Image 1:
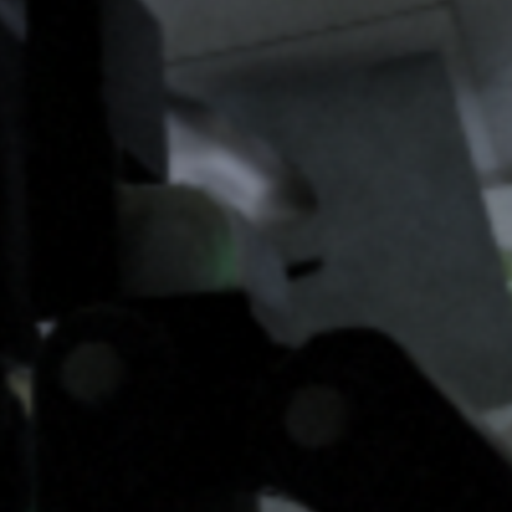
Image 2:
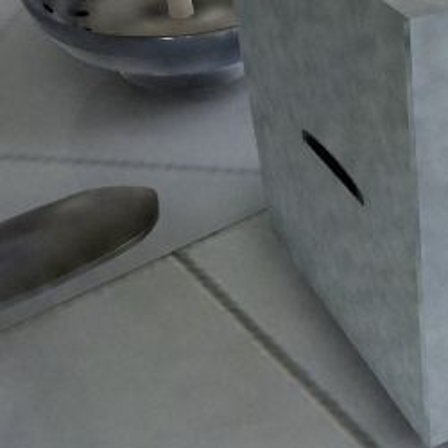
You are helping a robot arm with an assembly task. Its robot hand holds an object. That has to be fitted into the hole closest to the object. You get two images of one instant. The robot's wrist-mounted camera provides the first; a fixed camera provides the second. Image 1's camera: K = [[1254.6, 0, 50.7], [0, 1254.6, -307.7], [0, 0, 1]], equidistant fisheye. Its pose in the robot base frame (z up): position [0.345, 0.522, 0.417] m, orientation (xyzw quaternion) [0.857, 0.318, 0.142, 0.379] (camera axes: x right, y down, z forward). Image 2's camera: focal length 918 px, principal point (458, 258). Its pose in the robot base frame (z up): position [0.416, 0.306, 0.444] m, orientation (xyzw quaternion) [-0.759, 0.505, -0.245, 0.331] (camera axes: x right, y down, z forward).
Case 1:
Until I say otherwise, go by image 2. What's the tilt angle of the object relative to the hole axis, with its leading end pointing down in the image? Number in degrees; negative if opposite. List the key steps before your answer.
Leading end at (154, 192)
10 mm back along its center line: (96, 219)
If it were straight, that would be at (89, 210)
The difference has a component of 10.3 px down in the image
At about 6.53 px/mm, that's 10.3 / 6.53 = 1.6 mm
Its tail end leans asin(1.6 / 10) = 9° that way, so its leading end points up in the image
Answer: -9

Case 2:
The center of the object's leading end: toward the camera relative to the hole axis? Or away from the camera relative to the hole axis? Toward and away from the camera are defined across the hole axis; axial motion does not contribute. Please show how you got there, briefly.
Image 2: leading end at (154, 192), hole at (330, 161)
Image 1: leading end at (278, 234), hole at (256, 280)
Let g be the gap along the axis, d the offset away from image 2's camera, and s the offset downward in image 2
s ≈ -2.7 mm
In image 2 it looks 28.3 mm out along the axis: 0.96 g + 0.3 d = 28.3
In image 1 it looks 4.7 mm across the axis (right is positive): 0.84 d - 0.55 s = 4.7
Solving: g = 28.3 mm, d = 3.8 mm
Answer: away

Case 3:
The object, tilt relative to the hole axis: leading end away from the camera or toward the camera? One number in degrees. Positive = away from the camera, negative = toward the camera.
12

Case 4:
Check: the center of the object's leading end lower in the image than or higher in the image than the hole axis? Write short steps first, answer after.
Leading end at (154, 192), hole at (330, 161)
Gap along the axis ≈ 28.5 mm
Pushed straight in, it lands at (319, 147)
Its miss has a component of 16.0 px up in the image
Scale that way ≈ 5.93 px/mm
Offset = 16.0 / 5.93 = 2.7 mm
Answer: higher
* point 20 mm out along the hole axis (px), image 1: (252, 252)
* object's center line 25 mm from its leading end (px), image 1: (233, 193)
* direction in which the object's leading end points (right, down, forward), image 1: [0.42, 0.61, 0.67]
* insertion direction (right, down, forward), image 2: [0.87, -0.30, 0.39]
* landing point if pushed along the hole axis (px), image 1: (281, 277)
